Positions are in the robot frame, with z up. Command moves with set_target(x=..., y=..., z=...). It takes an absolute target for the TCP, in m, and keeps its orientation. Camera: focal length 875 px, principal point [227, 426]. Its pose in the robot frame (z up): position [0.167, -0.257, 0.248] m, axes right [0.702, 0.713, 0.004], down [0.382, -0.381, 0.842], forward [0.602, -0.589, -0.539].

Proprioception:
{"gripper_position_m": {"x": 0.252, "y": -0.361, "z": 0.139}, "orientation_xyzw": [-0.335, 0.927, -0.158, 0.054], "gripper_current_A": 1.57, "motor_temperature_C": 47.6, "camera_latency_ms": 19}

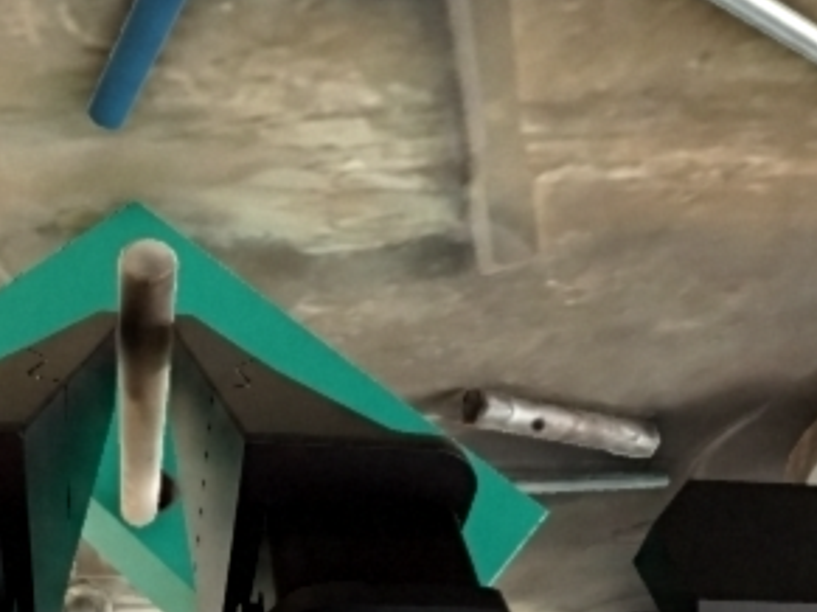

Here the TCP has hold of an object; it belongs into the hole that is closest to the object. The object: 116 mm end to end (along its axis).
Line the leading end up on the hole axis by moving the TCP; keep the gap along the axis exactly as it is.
set_target(x=0.255, y=-0.359, z=0.129)
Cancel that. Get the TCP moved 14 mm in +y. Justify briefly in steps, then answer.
Now at {"x": 0.252, "y": -0.361, "z": 0.139}
Move by {"x": 0.000, "y": 0.014, "z": 0.000}
x: 0.252 + 0.000 = 0.252
y: -0.361 + 0.014 = -0.347
z: 0.139 + 0.000 = 0.139
=> set_target(x=0.252, y=-0.347, z=0.139)
